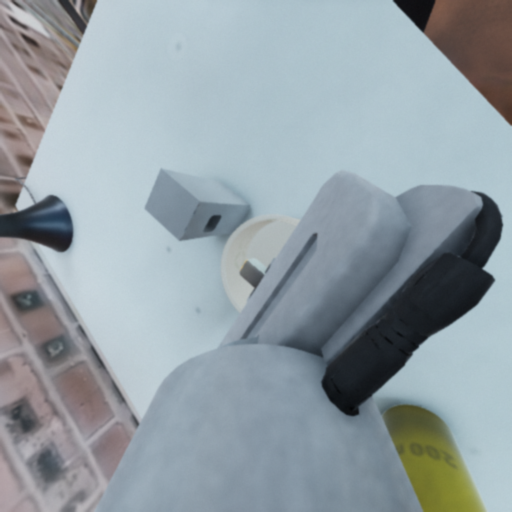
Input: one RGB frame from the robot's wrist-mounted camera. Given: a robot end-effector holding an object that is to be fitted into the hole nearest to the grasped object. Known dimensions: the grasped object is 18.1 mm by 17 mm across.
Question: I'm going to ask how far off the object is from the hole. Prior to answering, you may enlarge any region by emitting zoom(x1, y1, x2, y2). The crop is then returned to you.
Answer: zoom(170, 200, 270, 300)
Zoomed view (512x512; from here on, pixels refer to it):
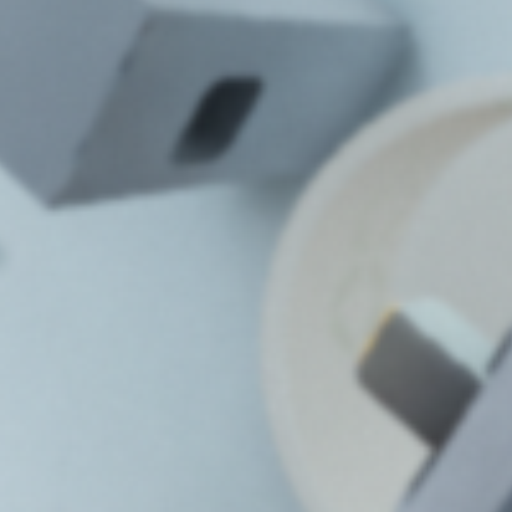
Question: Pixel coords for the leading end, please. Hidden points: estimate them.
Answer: [388, 332]
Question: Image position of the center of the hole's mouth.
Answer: [217, 121]
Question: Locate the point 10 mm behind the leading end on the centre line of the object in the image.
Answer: [428, 366]
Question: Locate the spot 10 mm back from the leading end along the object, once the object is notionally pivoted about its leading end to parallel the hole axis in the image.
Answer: [429, 368]
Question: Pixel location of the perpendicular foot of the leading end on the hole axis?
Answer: [410, 287]
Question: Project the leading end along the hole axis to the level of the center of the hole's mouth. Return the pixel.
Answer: [205, 171]
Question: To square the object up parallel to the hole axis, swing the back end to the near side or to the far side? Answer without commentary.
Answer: far side
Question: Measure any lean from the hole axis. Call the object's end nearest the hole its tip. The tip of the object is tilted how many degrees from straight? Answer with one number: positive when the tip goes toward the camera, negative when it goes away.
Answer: -8°
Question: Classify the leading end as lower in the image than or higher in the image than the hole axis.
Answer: lower
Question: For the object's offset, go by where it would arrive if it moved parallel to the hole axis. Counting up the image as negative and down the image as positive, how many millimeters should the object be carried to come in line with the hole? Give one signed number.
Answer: -8.5 mm
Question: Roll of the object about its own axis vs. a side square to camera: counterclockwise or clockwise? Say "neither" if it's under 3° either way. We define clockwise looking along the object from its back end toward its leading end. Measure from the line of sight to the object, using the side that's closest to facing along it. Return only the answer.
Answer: counterclockwise
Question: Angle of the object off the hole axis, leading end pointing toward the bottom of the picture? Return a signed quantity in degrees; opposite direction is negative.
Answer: 1
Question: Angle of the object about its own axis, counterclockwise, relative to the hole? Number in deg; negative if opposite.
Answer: 0
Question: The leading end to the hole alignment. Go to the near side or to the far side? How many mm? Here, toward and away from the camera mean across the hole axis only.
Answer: near side, 9.9 mm
